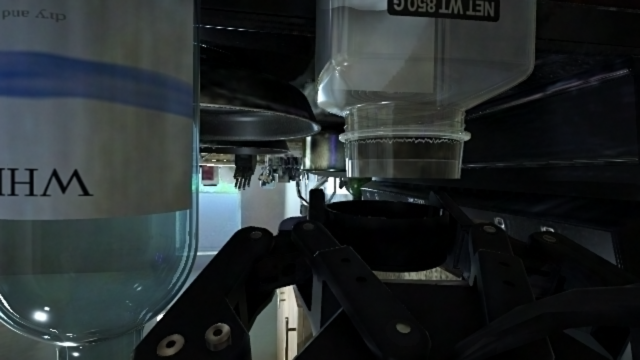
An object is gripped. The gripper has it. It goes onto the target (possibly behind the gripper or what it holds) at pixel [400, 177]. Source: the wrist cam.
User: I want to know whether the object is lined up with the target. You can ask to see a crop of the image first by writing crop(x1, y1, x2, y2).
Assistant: crop(270, 70, 560, 360)
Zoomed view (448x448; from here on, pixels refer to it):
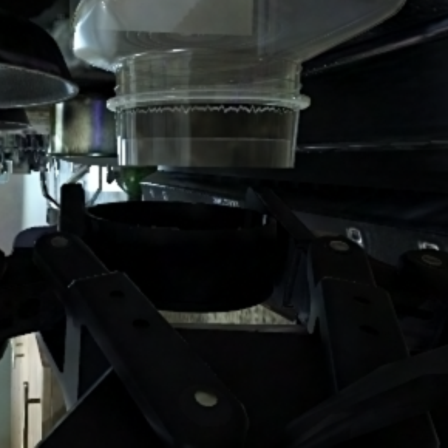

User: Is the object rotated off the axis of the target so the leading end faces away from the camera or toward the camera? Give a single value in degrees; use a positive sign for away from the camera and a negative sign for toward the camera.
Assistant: -3

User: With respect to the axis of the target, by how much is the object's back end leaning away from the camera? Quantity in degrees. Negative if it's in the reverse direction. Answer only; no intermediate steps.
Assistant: +3

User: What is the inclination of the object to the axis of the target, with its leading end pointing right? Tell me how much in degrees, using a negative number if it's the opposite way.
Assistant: +1

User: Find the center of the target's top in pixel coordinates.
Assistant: [202, 165]

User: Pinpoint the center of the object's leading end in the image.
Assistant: [176, 212]

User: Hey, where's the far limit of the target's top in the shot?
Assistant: [200, 165]

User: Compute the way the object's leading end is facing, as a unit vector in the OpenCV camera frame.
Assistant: [0.02, -1.00, -0.07]

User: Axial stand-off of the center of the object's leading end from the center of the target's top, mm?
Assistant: 13.8 mm

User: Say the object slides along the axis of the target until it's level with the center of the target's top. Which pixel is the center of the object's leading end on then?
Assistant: [177, 165]

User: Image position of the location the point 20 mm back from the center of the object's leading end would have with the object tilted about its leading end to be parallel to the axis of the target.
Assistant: [174, 281]

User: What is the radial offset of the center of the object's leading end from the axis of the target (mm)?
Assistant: 7.2 mm
